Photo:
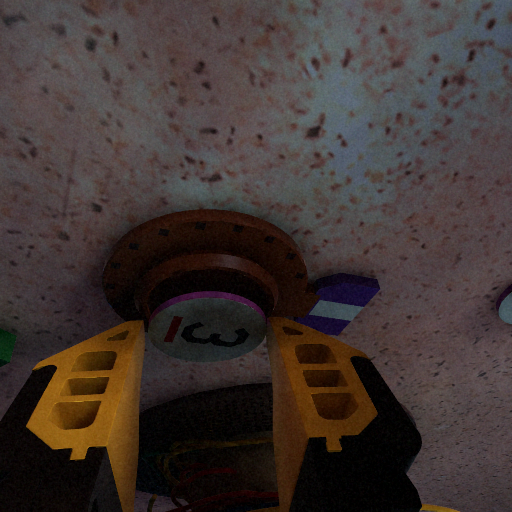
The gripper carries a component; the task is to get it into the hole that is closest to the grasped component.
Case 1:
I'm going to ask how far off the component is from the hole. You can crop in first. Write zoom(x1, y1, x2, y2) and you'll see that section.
zoom(90, 160, 340, 410)
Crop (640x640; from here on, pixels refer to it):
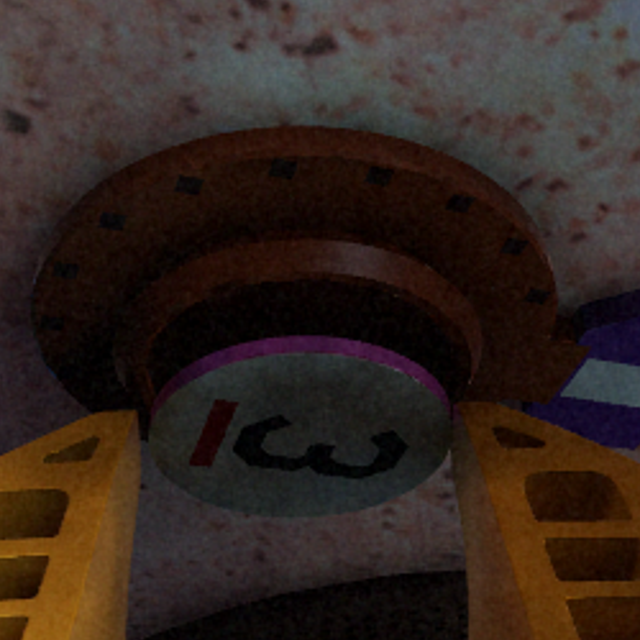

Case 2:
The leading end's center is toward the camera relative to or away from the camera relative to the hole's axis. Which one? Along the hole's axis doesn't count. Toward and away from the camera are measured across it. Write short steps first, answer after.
Leading end at (302, 423), hole at (300, 380)
Gap along the axis ≈ 4.9 mm
Pushed straight in, it lands at (301, 392)
Its miss has a component of 11.7 px away from the camera
Scale that way ≈ 4.16 px/mm
Offset = 11.7 / 4.16 = 2.8 mm
Answer: Away

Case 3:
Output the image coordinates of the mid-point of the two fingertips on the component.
(302, 428)

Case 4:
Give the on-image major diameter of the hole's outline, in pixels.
316 px

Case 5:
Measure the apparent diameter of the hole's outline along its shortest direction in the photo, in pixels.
178 px

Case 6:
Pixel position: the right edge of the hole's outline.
(458, 375)

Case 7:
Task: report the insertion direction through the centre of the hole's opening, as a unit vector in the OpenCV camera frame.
[-0.08, -0.76, 0.64]

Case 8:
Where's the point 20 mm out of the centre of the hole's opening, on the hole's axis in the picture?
(303, 513)

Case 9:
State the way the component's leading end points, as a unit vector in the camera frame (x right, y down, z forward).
[-0.07, -0.76, 0.65]

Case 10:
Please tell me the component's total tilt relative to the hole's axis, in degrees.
1 degree
